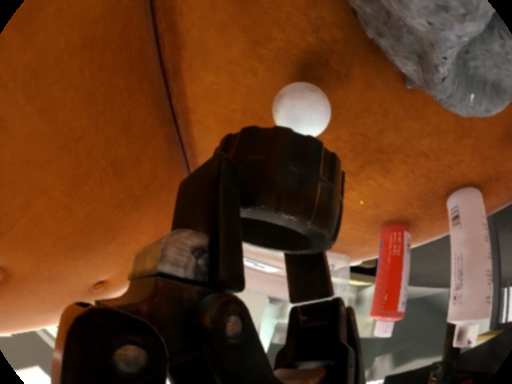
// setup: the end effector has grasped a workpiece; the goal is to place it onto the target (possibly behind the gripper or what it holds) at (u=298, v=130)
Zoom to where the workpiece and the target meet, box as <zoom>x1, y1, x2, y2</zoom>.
<zoom>170, 80, 360, 270</zoom>
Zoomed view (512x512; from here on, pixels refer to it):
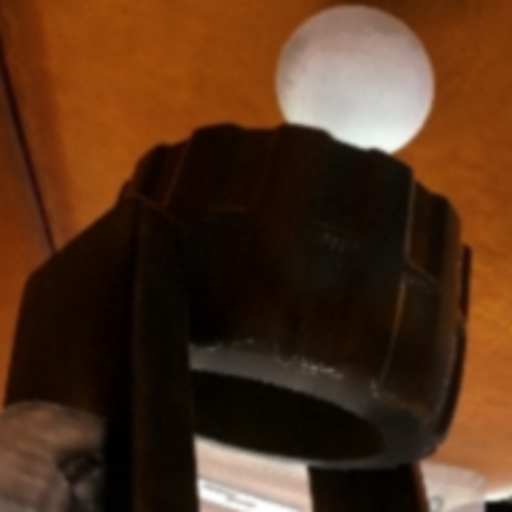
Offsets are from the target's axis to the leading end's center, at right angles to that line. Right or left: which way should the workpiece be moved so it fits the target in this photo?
right
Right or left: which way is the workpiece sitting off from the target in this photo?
left
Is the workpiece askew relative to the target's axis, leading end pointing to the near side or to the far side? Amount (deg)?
0 degrees
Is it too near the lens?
Yes
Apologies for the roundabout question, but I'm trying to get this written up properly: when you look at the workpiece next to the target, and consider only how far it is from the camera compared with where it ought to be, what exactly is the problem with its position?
It's too close to the camera
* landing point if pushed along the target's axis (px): (321, 115)
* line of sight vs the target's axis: 45 degrees
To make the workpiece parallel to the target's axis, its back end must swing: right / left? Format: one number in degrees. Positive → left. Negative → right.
0
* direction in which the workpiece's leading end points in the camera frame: [0.24, -0.87, 0.44]
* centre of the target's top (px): (346, 135)
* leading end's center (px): (291, 248)
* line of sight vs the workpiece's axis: 57 degrees
